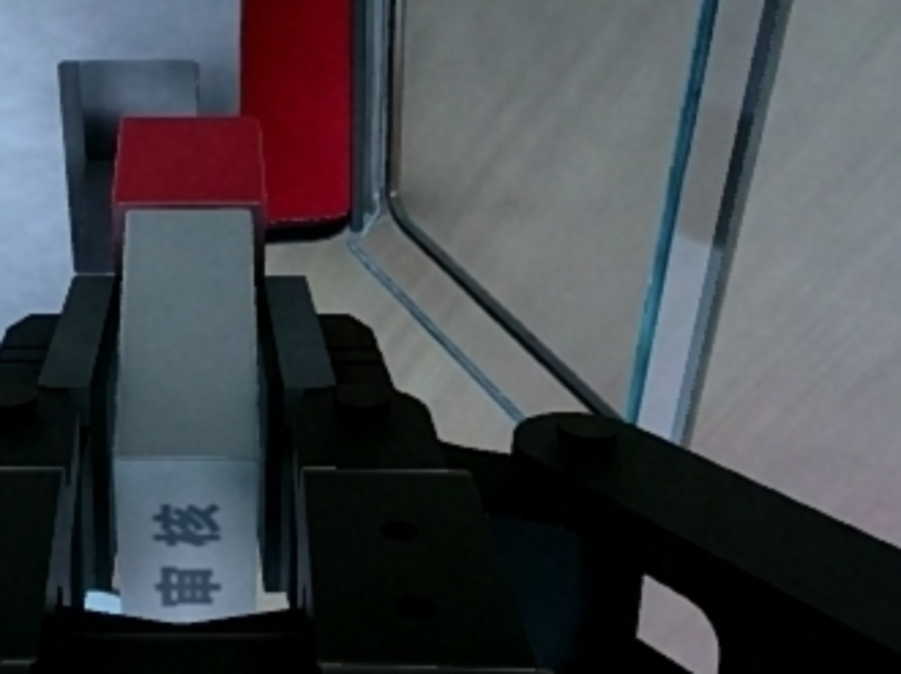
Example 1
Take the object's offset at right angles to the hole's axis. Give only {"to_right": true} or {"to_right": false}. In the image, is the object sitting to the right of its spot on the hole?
{"to_right": true}
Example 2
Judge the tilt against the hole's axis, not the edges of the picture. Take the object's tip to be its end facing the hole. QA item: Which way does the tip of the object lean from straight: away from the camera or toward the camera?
The tip leans 4° away from the camera.
